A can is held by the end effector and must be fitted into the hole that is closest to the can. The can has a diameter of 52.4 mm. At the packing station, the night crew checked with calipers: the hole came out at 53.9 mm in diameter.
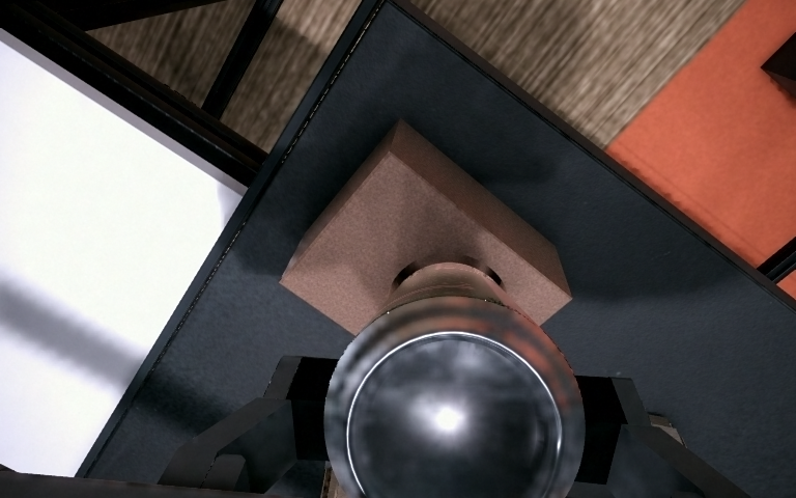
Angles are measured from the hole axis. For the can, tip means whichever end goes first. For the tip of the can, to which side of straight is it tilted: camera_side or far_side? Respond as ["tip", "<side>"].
["tip", "far_side"]
